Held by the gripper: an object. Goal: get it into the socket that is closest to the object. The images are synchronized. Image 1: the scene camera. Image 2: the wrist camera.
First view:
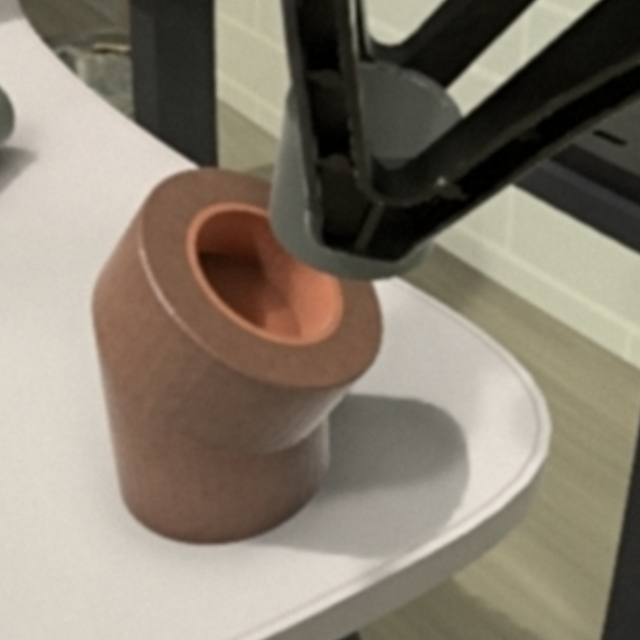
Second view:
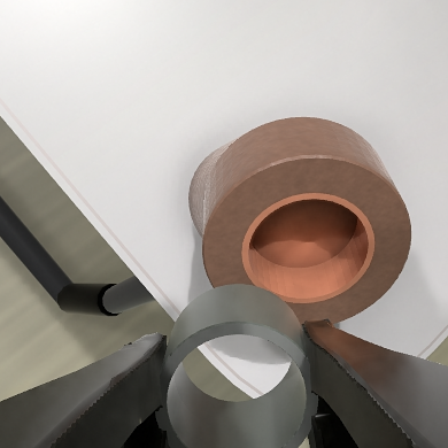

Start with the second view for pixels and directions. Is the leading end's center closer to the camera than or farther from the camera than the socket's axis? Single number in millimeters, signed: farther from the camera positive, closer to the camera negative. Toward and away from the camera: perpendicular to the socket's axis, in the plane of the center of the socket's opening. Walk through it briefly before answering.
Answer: The second view: leading end at x=237, y=348, socket at x=308, y=251
The first view: leading end at x=352, y=222, socket at x=266, y=271
Let g be the gap along the axis, d the offset away from the second view's camera, and s the offset to the right in the second view
s ≈ -18.1 mm
In the second view it looks 15.1 mm out along the axis: 0.59 g + 0.8 d + 0.09 s = 15.1
In the first view it looks 5.7 mm across the axis (right is positive): 0.89 d - 0.46 s = 5.7
Solving: g = 32.4 mm, d = -3.0 mm
Answer: -3.0

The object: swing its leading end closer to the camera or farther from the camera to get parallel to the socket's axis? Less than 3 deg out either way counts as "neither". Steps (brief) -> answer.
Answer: Leading end at x=237, y=348
20 mm back along its center line: x=237, y=395
If it were straight, that would be at x=241, y=435
The difference has a component of 31.7 px closer to the camera
At about 4.14 px/mm, that's 31.7 / 4.14 = 7.7 mm
Its tail end leans asin(7.7 / 20) = 23° that way, so its leading end points farther from the camera
Answer: closer

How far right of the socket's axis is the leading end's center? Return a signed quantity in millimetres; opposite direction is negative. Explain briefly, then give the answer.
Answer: Leading end at x=237, y=348, socket at x=308, y=251
Gap along the axis ≈ 32.3 mm
Pushed straight in, it lands at x=233, y=252
Its miss has a component of 75.0 px left
Scale that way ≈ 4.14 px/mm
Offset = 75.0 / 4.14 = 18.1 mm
Answer: -18.1
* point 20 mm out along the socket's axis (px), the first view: x=321, y=201
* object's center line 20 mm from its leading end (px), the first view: x=374, y=119
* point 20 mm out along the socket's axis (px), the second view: x=321, y=304
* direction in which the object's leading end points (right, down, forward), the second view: [-0.10, -0.16, 0.98]
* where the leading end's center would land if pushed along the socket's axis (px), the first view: x=254, y=342

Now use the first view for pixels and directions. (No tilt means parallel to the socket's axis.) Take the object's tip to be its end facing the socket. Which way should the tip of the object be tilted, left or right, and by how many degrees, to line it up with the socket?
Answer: Left, 20 degrees

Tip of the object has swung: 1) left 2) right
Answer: 2
